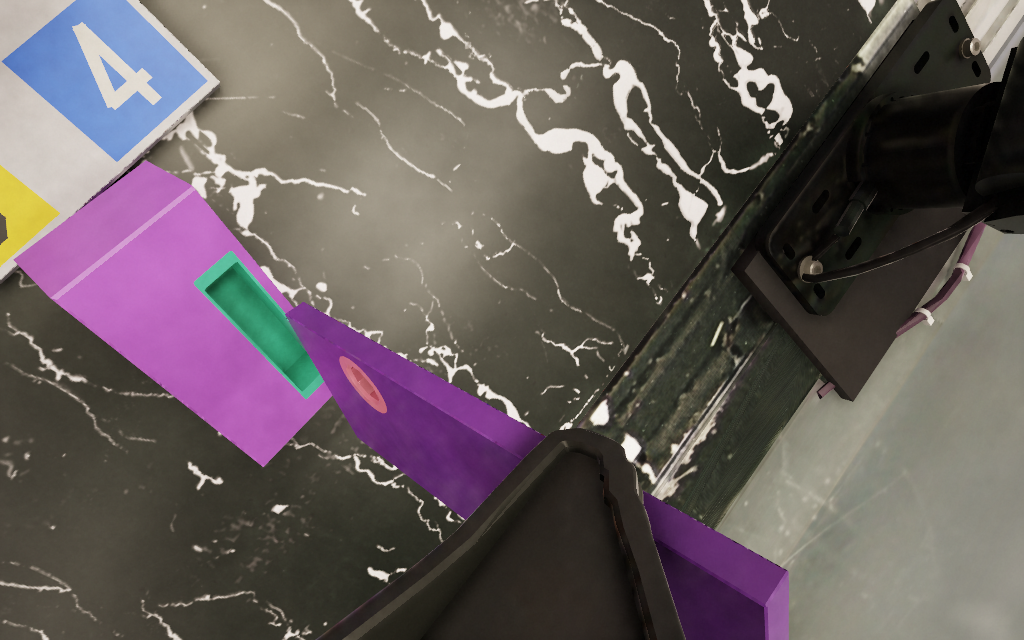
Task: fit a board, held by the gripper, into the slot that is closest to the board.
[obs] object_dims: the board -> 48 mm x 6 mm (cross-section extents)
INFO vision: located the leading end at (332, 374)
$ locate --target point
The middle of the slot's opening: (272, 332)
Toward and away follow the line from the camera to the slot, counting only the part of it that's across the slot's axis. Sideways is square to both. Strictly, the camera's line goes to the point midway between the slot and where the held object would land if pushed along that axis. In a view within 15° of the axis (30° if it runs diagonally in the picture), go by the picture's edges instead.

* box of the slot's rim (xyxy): [203, 261, 327, 392]
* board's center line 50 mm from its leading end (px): (441, 447)
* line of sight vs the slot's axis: 39°
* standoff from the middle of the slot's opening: 33.6 mm
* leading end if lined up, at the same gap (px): (335, 377)
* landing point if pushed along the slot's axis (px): (269, 329)
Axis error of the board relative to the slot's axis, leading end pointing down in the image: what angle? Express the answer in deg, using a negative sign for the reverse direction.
1
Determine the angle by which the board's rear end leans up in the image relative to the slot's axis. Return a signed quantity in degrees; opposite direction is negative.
1
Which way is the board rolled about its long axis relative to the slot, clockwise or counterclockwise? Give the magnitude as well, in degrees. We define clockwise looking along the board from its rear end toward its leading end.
clockwise, 10°
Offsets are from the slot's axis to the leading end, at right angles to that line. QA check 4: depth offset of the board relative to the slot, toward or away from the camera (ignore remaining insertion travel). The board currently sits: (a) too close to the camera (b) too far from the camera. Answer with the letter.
a
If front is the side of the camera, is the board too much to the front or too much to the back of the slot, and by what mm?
Too much to the front, 1.8 mm.
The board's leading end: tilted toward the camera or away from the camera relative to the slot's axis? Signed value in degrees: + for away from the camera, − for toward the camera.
8
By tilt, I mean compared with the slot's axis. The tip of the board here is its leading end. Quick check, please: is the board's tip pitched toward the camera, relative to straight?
No
